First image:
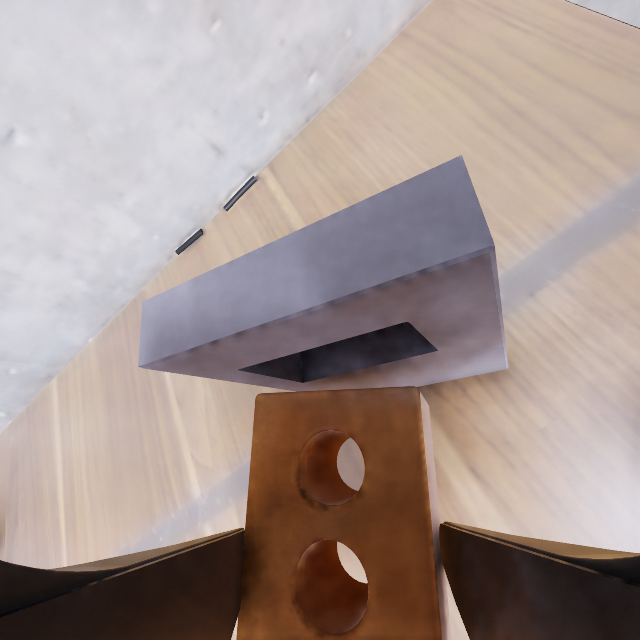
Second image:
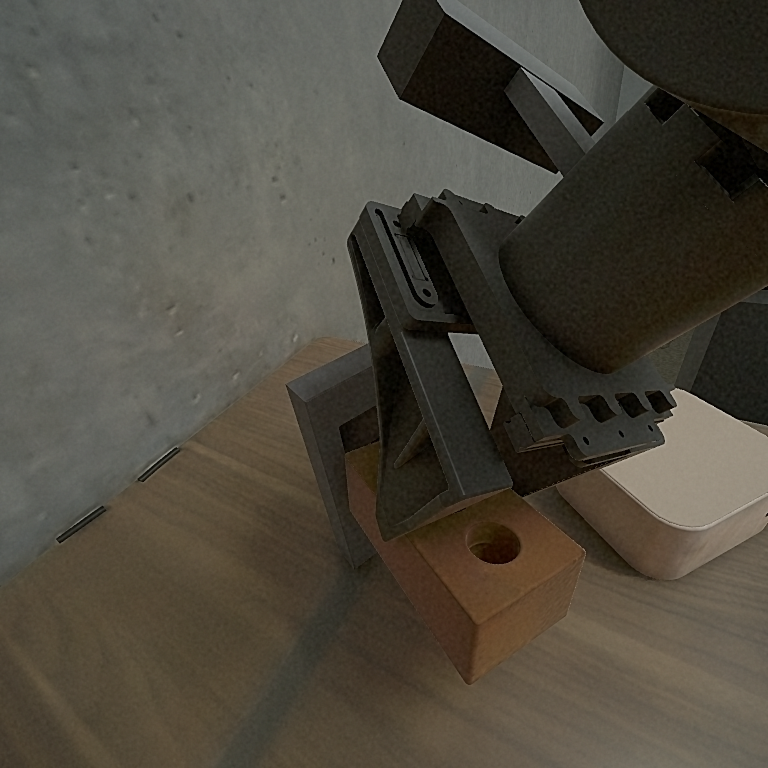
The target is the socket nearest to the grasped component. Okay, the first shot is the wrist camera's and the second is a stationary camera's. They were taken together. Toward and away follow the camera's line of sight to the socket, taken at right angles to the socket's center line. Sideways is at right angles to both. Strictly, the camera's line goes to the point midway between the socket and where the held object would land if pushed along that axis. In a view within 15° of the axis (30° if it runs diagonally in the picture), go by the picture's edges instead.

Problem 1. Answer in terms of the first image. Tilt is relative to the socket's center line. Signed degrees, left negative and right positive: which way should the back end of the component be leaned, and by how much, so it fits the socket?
+8°
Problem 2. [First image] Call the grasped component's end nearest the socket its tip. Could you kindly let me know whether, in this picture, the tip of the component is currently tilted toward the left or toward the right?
The tip is tilted toward the right.
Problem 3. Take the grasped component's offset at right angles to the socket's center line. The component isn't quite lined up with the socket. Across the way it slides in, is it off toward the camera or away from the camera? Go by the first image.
away
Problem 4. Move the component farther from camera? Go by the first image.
No
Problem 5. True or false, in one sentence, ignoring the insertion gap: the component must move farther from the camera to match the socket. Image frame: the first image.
False, it must not move farther from the camera.
